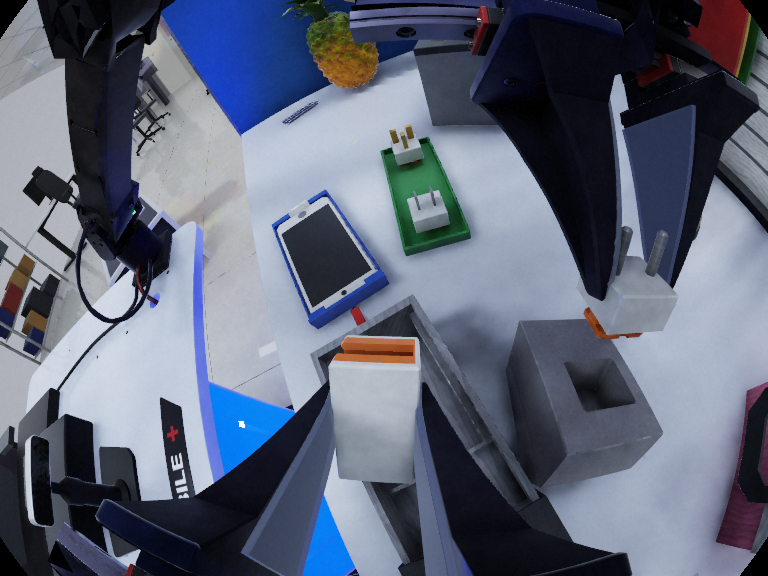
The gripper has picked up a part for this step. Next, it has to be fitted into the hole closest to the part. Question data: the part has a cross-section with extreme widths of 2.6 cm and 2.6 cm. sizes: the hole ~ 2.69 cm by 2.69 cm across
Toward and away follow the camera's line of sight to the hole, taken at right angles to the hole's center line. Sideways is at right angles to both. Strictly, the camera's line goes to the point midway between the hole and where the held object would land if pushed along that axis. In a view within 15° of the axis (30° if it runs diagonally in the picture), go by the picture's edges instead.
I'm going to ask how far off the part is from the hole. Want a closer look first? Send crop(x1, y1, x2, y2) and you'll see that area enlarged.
crop(440, 170, 720, 450)
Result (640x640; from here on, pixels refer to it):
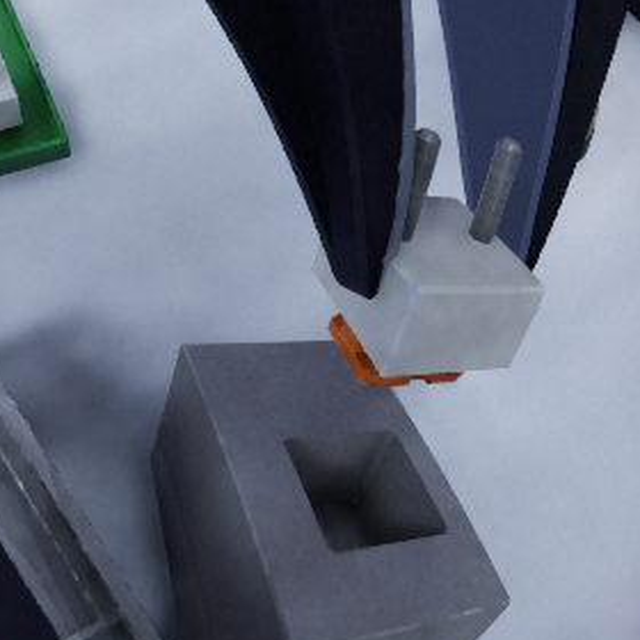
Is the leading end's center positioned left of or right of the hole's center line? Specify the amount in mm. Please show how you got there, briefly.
Leading end at (395, 353), hole at (366, 485)
Gap along the axis ≈ 30.2 mm
Pushed straight in, it lands at (332, 487)
Its miss has a component of 29.2 px left
Scale that way ≈ 5.15 px/mm
Offset = 29.2 / 5.15 = 5.7 mm
Answer: 5.7 mm left
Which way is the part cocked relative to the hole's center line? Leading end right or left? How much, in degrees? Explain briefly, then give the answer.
Leading end at (395, 353)
30 mm back along its center line: (460, 176)
If it were straight, that would be at (458, 174)
The difference has a component of 3.0 px right
At about 6.88 px/mm, that's 3.0 / 6.88 = 0.4 mm
Its tail end leans asin(0.4 / 30) = 1° that way, so its leading end points left
Answer: 1 degree left
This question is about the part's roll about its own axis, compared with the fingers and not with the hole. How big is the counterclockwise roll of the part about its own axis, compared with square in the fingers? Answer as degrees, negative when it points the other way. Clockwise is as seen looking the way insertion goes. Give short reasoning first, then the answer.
Across its leading end, its midline runs from (339, 355) to (445, 351)
Square in the fingers, that would run from (340, 357) to (444, 349)
So it's rolled about 2° clockwise
Answer: -2
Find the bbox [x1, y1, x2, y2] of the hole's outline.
[281, 429, 450, 553]
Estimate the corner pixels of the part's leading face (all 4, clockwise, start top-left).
(320, 323), (423, 320), (468, 384), (360, 391)
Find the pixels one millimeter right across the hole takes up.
5.1
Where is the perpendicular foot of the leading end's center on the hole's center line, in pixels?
(431, 353)
